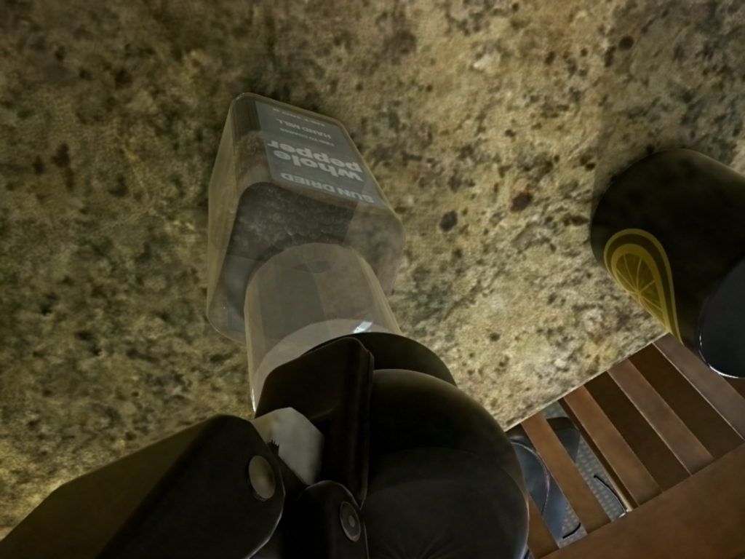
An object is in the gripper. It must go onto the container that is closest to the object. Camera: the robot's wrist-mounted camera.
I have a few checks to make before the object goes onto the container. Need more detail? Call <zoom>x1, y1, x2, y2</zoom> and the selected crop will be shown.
<zoom>140, 129, 570, 559</zoom>
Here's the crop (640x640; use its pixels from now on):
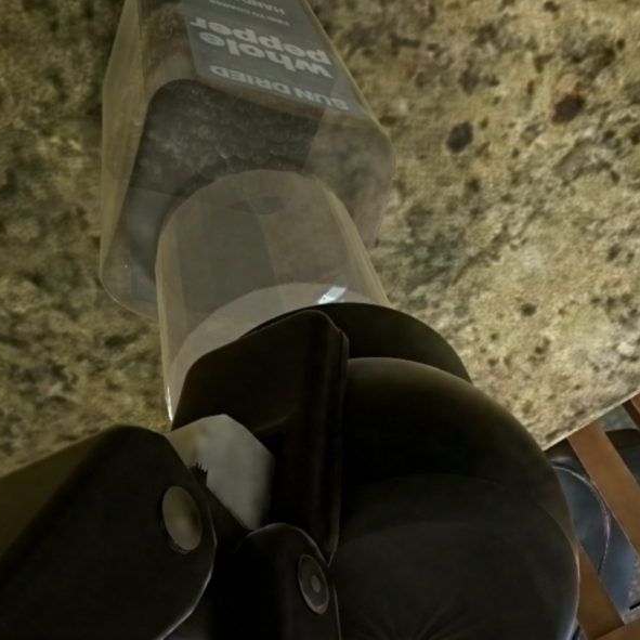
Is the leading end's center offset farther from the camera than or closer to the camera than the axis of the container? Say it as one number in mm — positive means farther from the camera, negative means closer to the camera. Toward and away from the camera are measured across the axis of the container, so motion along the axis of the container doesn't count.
-0.1
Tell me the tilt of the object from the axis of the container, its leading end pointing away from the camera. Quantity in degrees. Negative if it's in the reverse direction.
6
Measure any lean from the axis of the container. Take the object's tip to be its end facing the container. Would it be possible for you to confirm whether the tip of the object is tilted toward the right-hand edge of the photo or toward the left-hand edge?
It is tilted toward the left-hand edge.
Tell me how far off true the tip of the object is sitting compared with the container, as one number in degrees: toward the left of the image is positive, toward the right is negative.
2°
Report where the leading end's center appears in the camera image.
(329, 435)
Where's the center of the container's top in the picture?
(291, 386)
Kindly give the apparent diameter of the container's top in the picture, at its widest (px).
247
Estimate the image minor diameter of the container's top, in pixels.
191
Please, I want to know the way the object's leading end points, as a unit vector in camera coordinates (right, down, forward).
[-0.22, -0.39, 0.89]
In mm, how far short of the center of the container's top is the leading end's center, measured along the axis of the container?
14.0 mm
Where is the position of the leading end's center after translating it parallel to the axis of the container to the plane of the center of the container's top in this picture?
(313, 380)
